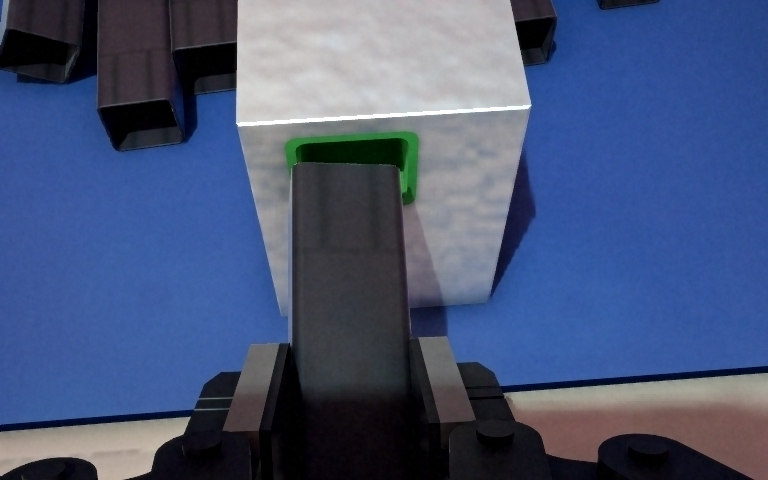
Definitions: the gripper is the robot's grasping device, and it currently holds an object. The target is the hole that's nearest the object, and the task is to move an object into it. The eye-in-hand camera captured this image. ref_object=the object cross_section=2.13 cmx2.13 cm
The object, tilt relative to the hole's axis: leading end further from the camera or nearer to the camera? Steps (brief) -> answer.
If it were straight, the object would be seen about 56° from end-on
It's seen about 59° from end-on
Its back end leans 59 - 56 = 3° further from the camera, so its leading end points nearer to the camera
So: Nearer

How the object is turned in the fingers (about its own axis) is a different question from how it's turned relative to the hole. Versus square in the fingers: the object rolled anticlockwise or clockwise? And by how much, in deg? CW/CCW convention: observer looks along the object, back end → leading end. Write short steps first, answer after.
Across its leading end, its midline runs from x=289, y=189 to x=394, y=192
Square in the fingers, that would run from x=289, y=192 to x=394, y=189
So it's rolled about 7° clockwise
So: 7° clockwise

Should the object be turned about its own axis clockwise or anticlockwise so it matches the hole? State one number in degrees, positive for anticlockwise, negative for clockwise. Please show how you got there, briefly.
Across its leading end, its midline runs from x=289, y=189 to x=394, y=192
Matched to the hole, that would run from x=289, y=193 to x=394, y=188
So it's rolled about 8° clockwise
So: 8

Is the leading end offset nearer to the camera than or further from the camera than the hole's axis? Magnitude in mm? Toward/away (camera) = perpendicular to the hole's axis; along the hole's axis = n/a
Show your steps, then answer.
Leading end at x=342, y=191, hole at x=353, y=173
Gap along the axis ≈ 3.9 mm
Pushed straight in, it lands at x=341, y=175
Its miss has a component of 0.7 px further from the camera
Scale that way ≈ 2.81 px/mm
Offset = 0.7 / 2.81 = 0.2 mm
So: 0.2 mm further
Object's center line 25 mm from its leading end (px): x=345, y=304
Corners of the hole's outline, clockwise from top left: x=294, y=144, x=408, y=137, x=406, y=200, x=303, y=206
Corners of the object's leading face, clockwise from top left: x=291, y=161, x=401, y=164, x=387, y=217, x=287, y=215
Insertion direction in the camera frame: [-0.07, -0.86, 0.51]
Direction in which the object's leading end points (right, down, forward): [-0.05, -0.89, 0.46]
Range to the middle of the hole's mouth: 18.3 cm
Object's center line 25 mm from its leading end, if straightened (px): x=348, y=300
